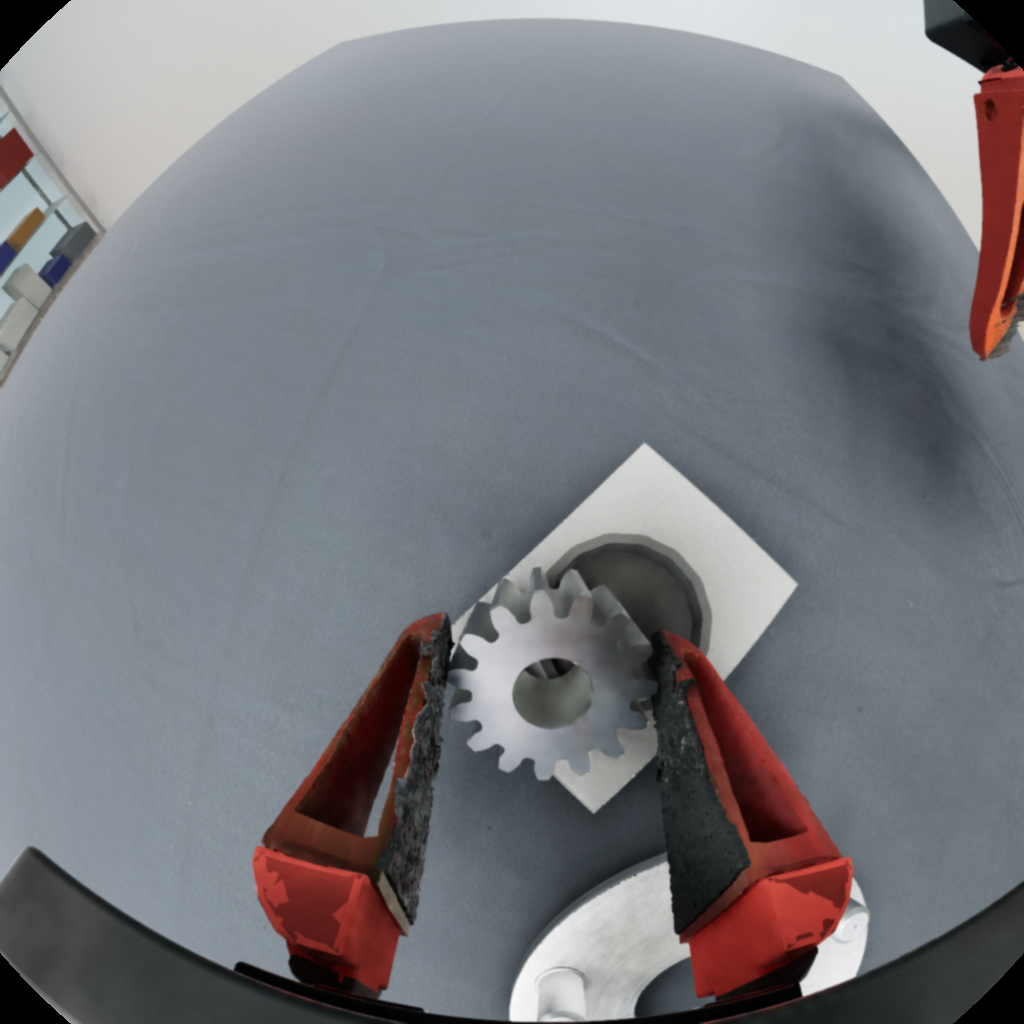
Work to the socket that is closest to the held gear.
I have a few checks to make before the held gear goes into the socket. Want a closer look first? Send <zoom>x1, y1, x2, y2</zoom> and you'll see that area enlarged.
<zoom>370, 420, 890, 940</zoom>
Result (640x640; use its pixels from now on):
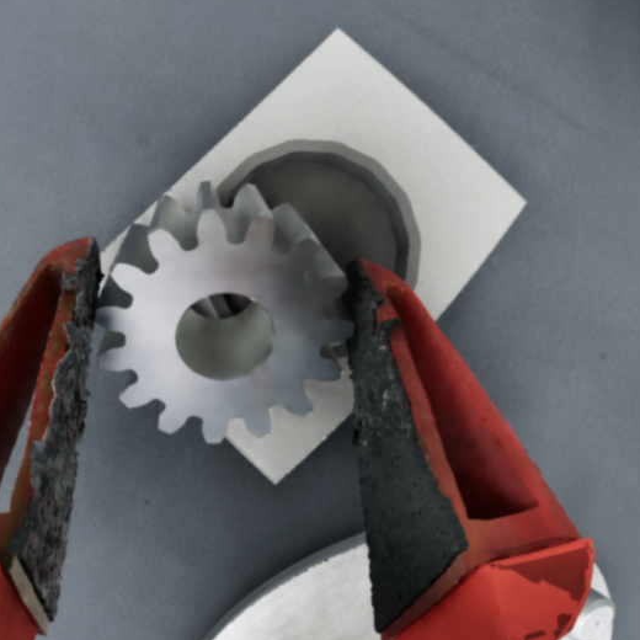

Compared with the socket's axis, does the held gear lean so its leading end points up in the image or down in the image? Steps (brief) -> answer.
Leading end at [219, 284]
20 mm back along its center line: [223, 324]
If it were straight, that would be at [218, 278]
The difference has a component of 46.3 px down in the image
At about 5.94 px/mm, that's 46.3 / 5.94 = 7.8 mm
Its tail end leans asin(7.8 / 20) = 23° that way, so its leading end points up in the image
Final answer: Up

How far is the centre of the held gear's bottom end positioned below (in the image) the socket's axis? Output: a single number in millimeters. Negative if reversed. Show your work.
Leading end at [219, 284], socket at [312, 248]
Gap along the axis ≈ 8.1 mm
Pushed straight in, it lands at [219, 285]
Its miss has a component of 34.1 px down in the image
Scale that way ≈ 4.61 px/mm
Offset = 34.1 / 4.61 = 7.4 mm
Final answer: 7.4

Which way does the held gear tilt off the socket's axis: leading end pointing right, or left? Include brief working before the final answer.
Leading end at [219, 284]
20 mm back along its center line: [223, 324]
If it were straight, that would be at [218, 278]
The difference has a component of 5.0 px right
At about 6.04 px/mm, that's 5.0 / 6.04 = 0.8 mm
Its tail end leans asin(0.8 / 20) = 2° that way, so its leading end points left
Final answer: Left

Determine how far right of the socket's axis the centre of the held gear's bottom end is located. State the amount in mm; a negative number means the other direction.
-20.3
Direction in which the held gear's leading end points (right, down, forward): [0.03, -0.05, 1.00]
